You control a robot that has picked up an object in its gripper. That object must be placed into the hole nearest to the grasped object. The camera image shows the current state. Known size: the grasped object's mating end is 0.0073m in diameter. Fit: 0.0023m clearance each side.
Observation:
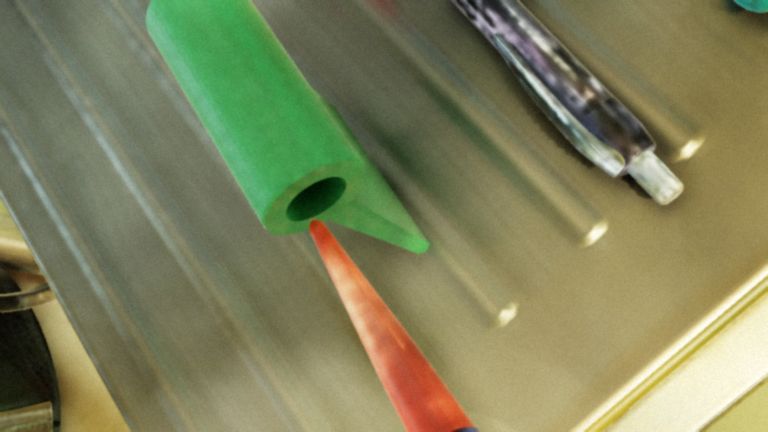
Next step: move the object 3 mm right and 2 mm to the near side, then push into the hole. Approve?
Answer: No. Swing the object's tail end 22.1° to the far side, pivoting on its leading end. Then make that move, and guide it straight in.

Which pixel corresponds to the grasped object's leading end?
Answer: (310, 217)

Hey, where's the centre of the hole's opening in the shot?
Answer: (316, 199)

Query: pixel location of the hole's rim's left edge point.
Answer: (287, 218)

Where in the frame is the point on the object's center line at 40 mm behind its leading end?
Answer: (418, 392)

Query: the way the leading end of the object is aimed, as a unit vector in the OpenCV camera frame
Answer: [-0.44, -0.59, 0.68]

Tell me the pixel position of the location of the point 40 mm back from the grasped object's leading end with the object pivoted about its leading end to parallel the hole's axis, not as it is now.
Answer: (437, 419)

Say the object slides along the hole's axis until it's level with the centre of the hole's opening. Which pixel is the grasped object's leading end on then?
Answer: (306, 210)
